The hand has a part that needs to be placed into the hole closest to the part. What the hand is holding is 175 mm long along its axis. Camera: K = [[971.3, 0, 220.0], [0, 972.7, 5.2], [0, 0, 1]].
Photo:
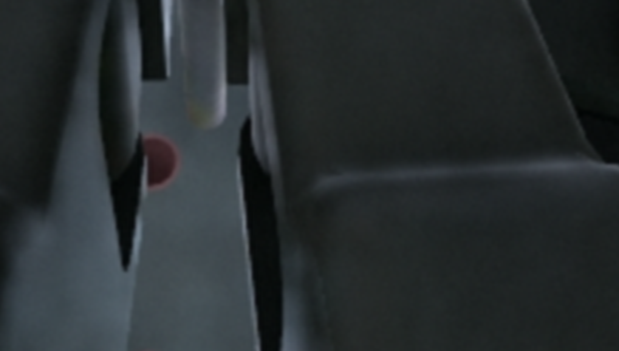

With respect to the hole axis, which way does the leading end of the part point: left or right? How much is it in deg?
0.4° left
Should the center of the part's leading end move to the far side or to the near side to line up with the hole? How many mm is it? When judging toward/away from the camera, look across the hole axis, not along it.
2 mm to the near side
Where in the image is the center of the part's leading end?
(206, 113)
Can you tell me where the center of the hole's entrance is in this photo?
(151, 161)
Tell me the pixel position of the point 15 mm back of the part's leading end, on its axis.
(204, 64)
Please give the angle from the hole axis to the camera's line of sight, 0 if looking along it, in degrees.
24.3
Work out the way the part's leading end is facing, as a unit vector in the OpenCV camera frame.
[0.01, 0.56, 0.83]
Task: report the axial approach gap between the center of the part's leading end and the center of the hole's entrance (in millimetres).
11
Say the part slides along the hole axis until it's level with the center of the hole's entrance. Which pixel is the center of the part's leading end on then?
(207, 143)
